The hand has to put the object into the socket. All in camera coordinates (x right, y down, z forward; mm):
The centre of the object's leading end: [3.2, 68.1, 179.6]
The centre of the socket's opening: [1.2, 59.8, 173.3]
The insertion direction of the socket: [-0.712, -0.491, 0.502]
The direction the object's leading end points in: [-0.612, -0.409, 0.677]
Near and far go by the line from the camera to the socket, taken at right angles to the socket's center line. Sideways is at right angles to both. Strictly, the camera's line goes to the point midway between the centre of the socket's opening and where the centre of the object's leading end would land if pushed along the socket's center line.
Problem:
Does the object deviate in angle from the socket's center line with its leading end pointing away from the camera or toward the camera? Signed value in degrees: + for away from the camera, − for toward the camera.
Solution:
12.1
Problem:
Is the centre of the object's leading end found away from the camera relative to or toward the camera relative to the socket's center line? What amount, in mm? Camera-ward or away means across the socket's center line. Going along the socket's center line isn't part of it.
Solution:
9.9 mm away
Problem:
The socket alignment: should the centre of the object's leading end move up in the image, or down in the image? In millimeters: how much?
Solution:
2.9 mm up
